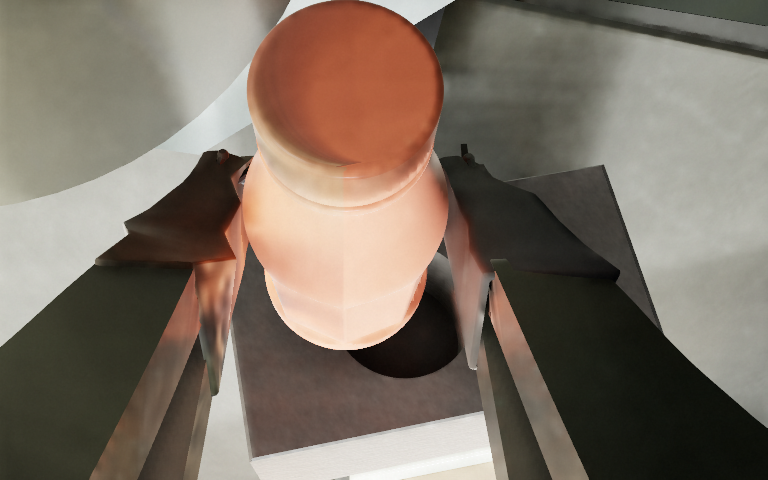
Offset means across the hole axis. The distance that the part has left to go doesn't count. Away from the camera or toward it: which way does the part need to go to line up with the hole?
away
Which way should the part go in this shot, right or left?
It should go right.
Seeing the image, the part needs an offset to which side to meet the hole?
The right
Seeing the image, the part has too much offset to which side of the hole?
The left
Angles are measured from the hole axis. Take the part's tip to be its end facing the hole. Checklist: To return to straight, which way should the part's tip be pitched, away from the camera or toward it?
The tip should be pitched 7° toward the camera.
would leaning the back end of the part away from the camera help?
yes
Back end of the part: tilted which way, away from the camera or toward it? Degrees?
Toward the camera, 7°
